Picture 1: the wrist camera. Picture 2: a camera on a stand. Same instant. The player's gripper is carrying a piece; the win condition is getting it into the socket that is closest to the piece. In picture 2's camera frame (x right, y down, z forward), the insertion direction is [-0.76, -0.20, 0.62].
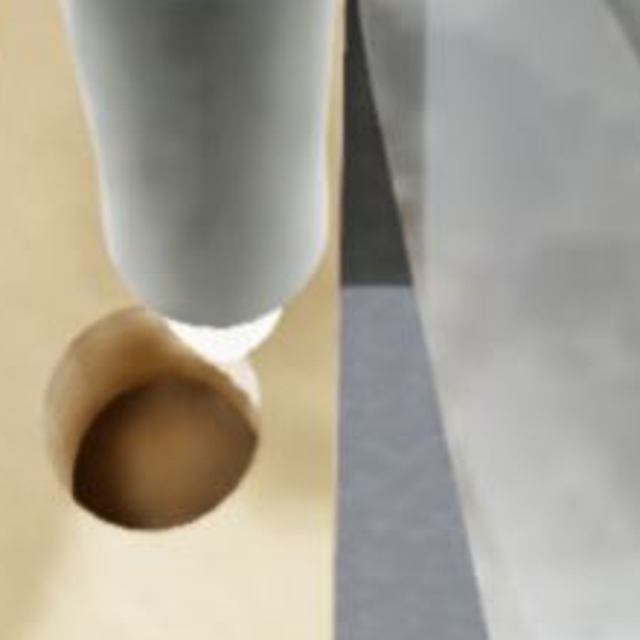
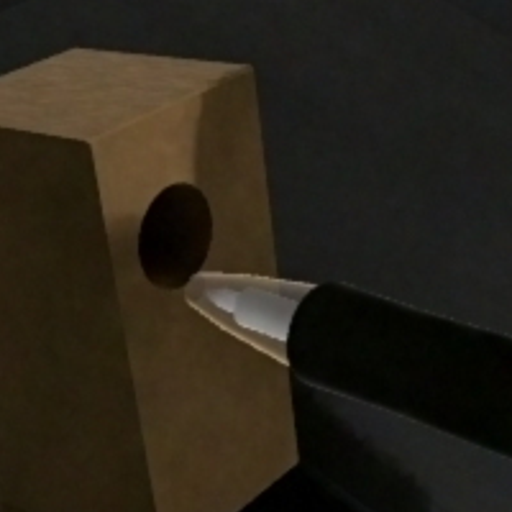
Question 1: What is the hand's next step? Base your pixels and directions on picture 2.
Swing the piece's rear end 4° up in the image and 2° towards the camera, pivoting on its leading end. Move the piece 5.4 mm up in the image and 1.8 mm away from the camera. Then slide it straight in.
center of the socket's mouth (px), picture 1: (151, 415)
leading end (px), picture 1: (225, 329)
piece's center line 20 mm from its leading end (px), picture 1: (214, 203)
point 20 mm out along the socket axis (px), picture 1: (129, 334)
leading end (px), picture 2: (194, 288)
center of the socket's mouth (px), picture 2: (176, 236)
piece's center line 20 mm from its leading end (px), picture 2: (339, 337)
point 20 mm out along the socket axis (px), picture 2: (313, 266)
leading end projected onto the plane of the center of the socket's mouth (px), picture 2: (156, 278)
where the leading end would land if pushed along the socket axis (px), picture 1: (228, 354)
